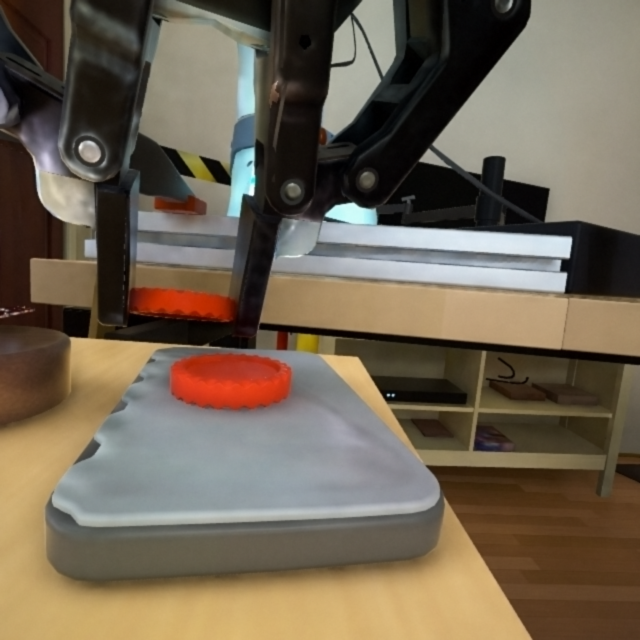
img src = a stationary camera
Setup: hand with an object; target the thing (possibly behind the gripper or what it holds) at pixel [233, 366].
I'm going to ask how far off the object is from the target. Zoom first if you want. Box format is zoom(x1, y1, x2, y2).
zoom(0, 140, 370, 510)
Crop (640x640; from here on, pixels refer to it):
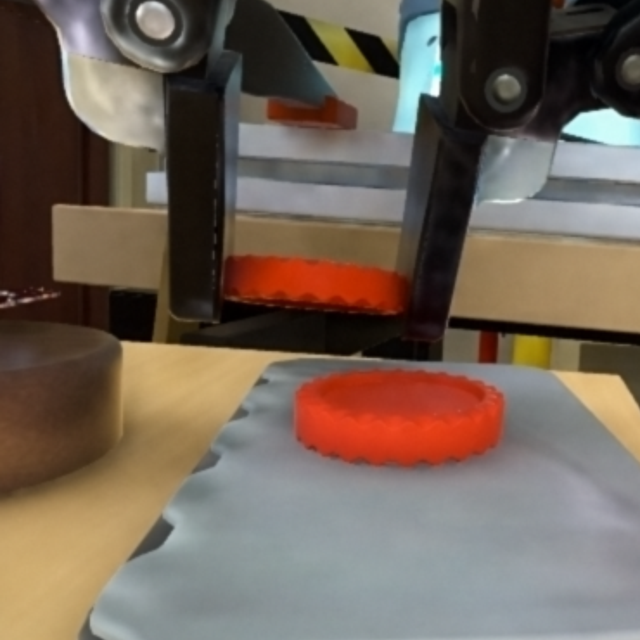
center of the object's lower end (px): [315, 306]
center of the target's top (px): [403, 390]
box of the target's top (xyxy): [296, 367, 505, 421]
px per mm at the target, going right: 6.5
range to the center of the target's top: 11.5 cm
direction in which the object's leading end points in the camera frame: [-0.07, 1.00, -0.07]
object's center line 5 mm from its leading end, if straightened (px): [316, 277]
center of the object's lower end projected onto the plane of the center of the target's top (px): [313, 365]
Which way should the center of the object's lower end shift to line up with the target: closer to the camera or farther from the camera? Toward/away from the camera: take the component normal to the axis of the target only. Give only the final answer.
closer
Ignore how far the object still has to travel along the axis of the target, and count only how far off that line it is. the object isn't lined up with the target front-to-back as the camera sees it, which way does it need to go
forward, toward the camera
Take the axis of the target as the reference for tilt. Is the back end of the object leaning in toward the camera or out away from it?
away
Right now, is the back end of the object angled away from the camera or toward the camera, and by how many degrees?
Away from the camera, 11 degrees
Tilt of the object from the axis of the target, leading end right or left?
left
